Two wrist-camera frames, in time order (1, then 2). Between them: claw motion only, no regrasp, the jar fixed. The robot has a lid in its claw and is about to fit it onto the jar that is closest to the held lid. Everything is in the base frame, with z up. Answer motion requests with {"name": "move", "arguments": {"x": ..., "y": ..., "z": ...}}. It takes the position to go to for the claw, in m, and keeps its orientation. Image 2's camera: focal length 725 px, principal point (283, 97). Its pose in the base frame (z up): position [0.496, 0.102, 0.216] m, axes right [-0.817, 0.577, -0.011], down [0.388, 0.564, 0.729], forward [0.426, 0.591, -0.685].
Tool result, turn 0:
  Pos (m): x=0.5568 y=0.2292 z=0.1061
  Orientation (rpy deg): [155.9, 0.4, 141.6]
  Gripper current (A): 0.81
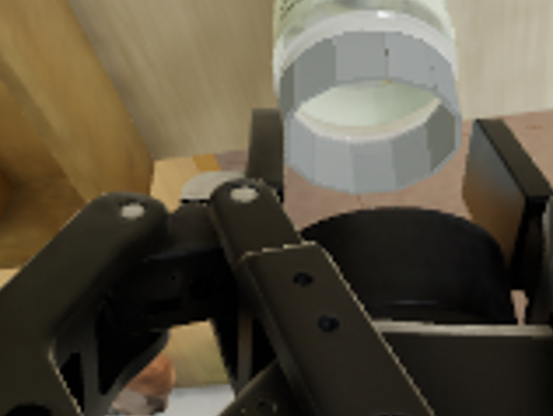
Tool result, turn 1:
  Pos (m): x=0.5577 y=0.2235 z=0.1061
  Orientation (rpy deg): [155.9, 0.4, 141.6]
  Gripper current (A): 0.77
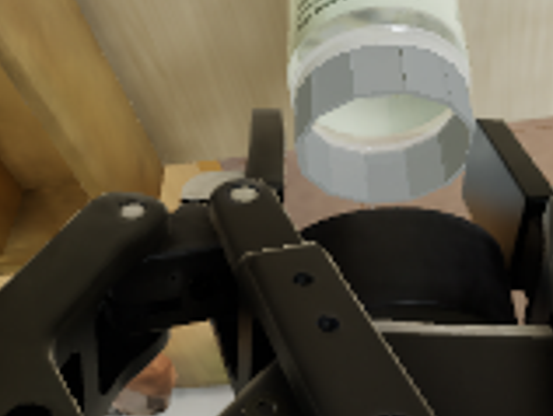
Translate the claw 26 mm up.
{"name": "move", "arguments": {"x": 0.5577, "y": 0.2235, "z": 0.1321}}
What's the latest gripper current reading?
0.77 A
